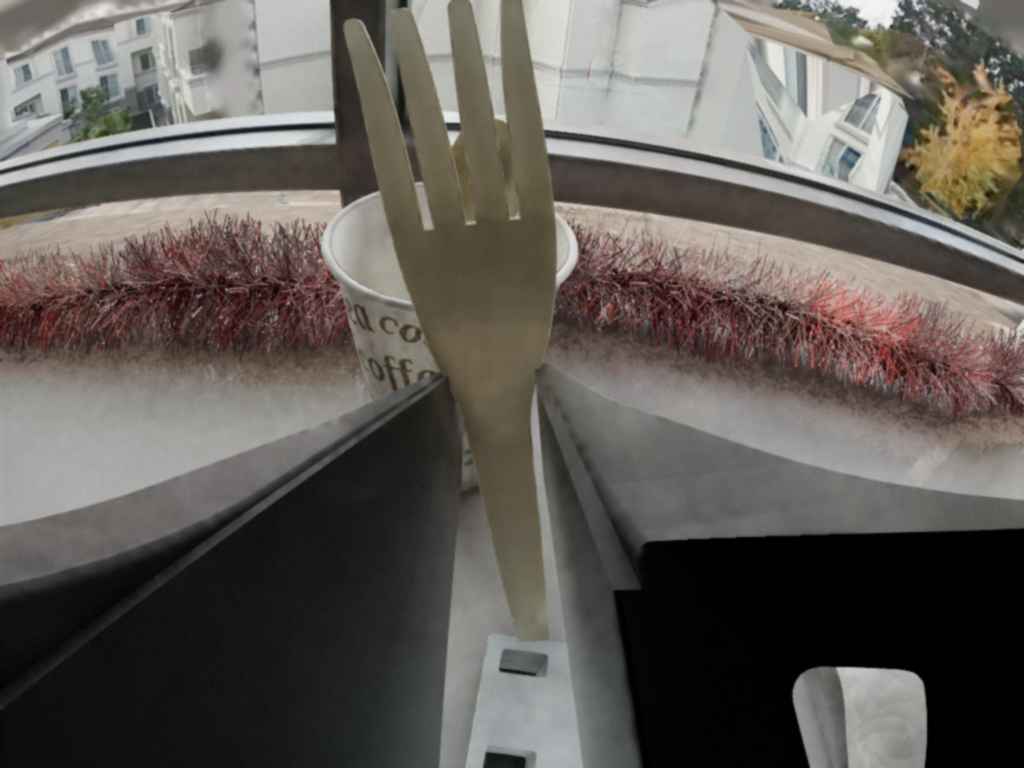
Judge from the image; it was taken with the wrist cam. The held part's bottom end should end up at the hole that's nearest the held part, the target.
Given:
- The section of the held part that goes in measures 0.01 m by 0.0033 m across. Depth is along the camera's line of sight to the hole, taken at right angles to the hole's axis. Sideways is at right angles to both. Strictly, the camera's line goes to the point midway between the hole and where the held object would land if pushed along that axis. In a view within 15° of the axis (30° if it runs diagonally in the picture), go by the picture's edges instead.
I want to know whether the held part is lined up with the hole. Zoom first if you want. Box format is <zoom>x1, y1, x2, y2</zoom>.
<zoom>470, 560, 600, 690</zoom>
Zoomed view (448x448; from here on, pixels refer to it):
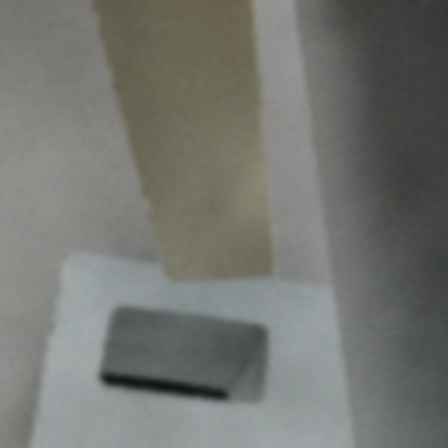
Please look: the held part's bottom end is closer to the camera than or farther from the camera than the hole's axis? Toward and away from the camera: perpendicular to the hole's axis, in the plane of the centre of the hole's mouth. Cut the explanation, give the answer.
Farther
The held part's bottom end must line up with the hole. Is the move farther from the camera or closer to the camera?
Closer
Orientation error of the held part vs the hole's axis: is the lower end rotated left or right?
Right
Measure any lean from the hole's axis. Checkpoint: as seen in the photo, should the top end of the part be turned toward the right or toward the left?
right
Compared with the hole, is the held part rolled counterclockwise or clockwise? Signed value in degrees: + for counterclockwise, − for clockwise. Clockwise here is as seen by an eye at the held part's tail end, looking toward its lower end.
8
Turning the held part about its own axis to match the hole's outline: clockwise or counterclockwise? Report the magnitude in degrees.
8° clockwise
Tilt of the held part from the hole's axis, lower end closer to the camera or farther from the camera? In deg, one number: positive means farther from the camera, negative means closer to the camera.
-1
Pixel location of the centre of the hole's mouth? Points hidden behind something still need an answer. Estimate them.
(186, 354)
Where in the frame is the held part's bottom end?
(221, 263)
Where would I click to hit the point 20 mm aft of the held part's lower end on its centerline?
(203, 163)
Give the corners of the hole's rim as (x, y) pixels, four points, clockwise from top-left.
(110, 301), (272, 324), (263, 405), (97, 383)
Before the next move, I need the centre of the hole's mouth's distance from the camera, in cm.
16.3 cm
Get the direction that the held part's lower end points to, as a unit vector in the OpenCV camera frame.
[0.10, 0.78, 0.62]
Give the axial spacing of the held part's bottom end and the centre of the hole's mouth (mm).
7.6
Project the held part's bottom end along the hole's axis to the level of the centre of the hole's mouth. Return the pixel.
(210, 287)
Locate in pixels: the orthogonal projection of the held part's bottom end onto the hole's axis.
(196, 333)
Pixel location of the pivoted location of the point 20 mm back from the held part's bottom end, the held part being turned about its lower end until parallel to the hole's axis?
(254, 188)
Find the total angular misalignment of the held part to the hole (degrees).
13
